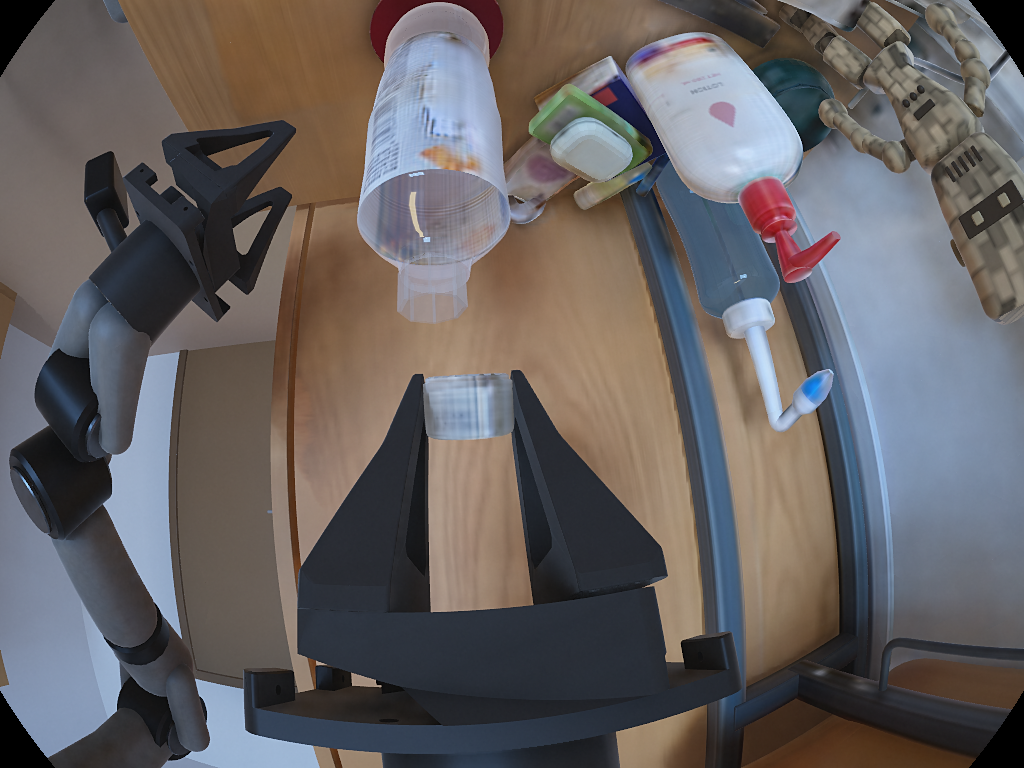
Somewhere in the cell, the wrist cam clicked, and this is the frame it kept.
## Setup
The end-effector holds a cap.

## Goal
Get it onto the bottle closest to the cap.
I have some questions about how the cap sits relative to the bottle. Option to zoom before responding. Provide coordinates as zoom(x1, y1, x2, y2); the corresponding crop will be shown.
zoom(380, 250, 580, 450)
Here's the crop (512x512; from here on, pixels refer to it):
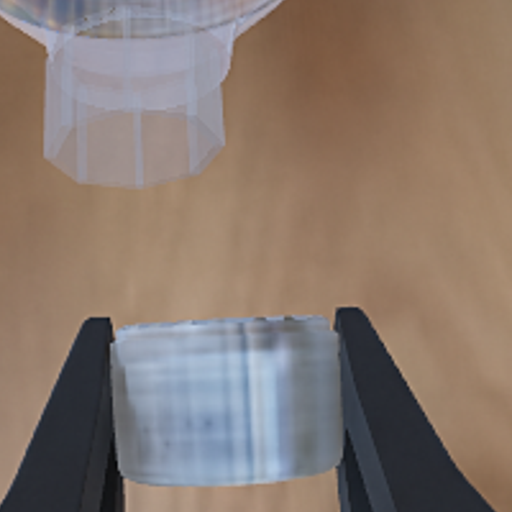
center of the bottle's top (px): (134, 151)
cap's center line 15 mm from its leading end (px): (229, 439)
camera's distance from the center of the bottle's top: 14.1 cm
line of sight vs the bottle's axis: 63 deg
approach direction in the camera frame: [-0.10, -0.95, 0.28]
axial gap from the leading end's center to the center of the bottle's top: 24.0 mm
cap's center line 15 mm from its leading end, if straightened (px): (231, 437)
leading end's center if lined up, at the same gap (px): (140, 322)
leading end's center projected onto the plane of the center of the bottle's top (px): (211, 151)

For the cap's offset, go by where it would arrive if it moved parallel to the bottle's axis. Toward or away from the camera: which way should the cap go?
Toward the camera

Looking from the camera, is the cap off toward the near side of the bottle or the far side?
Far side

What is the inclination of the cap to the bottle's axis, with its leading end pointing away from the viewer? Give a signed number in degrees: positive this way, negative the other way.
-16

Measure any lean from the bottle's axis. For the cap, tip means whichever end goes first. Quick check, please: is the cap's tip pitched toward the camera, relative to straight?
Yes
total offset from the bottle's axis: 10.4 mm
